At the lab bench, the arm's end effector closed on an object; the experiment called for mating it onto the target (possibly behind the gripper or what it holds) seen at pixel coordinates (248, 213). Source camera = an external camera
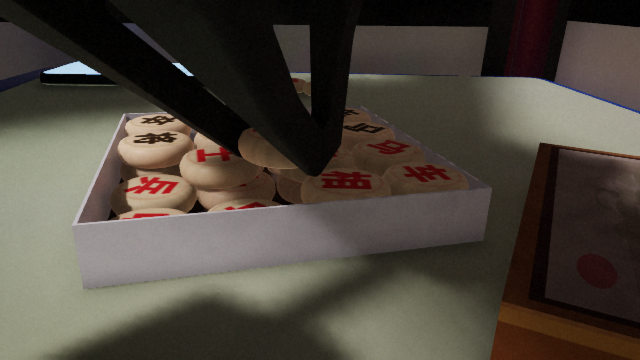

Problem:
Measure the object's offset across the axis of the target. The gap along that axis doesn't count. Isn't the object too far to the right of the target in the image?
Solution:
Yes

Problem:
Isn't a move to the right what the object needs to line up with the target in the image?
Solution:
No

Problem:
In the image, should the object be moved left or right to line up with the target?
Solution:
Left

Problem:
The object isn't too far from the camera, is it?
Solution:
Yes, it is.
